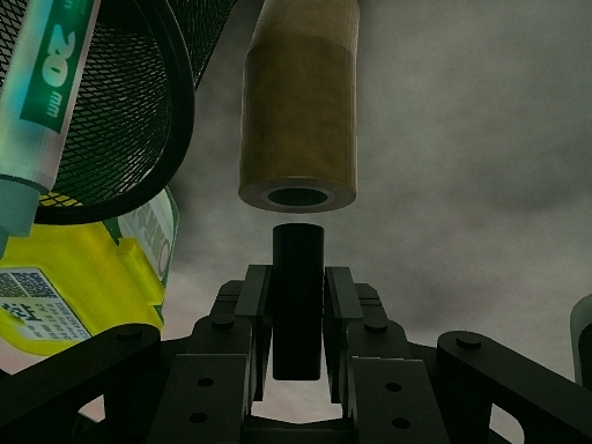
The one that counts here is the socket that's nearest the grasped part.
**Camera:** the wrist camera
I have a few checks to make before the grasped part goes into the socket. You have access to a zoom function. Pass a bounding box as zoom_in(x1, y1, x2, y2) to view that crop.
zoom_in(130, 114, 460, 444)
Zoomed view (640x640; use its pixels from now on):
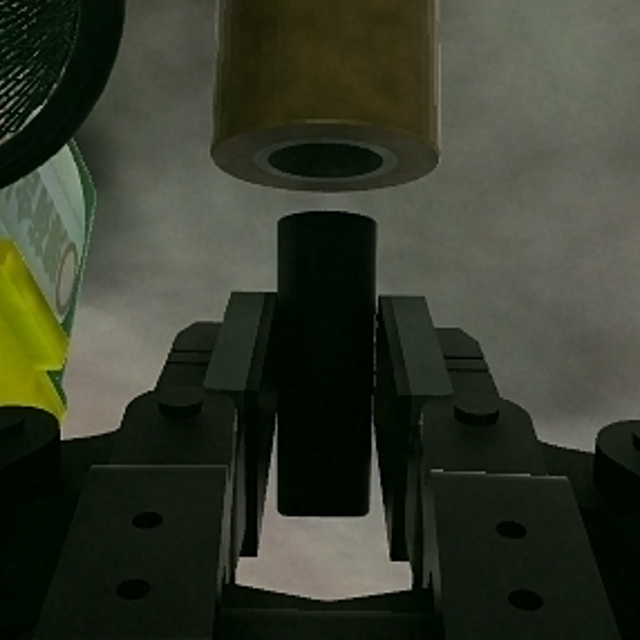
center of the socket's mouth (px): x=325, y=161
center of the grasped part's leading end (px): x=327, y=223
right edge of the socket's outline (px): x=383, y=162
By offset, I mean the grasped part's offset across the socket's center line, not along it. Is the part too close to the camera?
No.
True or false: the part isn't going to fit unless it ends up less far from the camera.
True
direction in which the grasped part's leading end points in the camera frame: [0.02, -0.97, 0.26]
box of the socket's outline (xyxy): [267, 142, 383, 178]
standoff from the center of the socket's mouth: 7.0 mm
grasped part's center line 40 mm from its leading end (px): x=323, y=490
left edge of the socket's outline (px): x=267, y=160
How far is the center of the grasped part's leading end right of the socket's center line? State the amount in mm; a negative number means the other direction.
0.4
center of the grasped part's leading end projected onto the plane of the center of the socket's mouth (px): x=328, y=180
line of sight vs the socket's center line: 73°
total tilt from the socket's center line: 0°
